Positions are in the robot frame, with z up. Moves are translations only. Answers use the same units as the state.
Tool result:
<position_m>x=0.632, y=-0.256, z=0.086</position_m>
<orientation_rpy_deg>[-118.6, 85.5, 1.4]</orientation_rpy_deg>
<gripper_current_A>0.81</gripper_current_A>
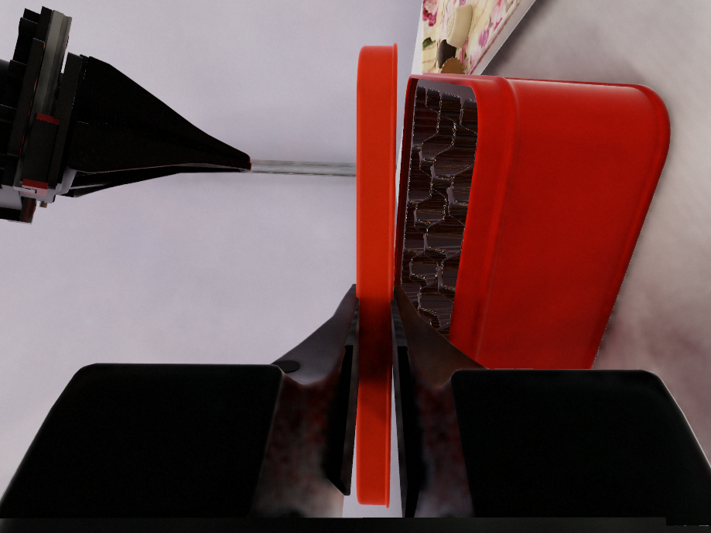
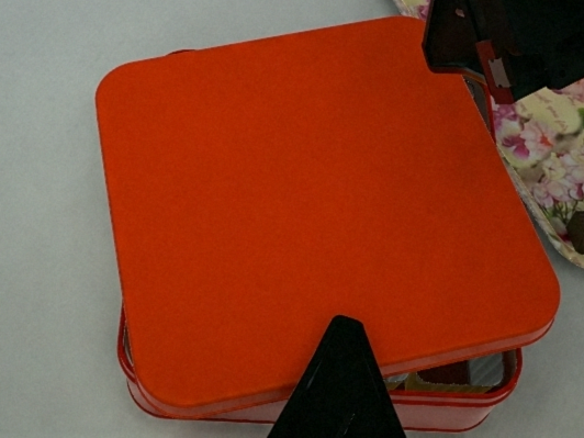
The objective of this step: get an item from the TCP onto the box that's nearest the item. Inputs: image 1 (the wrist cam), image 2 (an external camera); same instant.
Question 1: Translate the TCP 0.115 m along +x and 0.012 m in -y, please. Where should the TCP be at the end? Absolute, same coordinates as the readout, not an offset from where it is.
x=0.747, y=-0.268, z=0.086
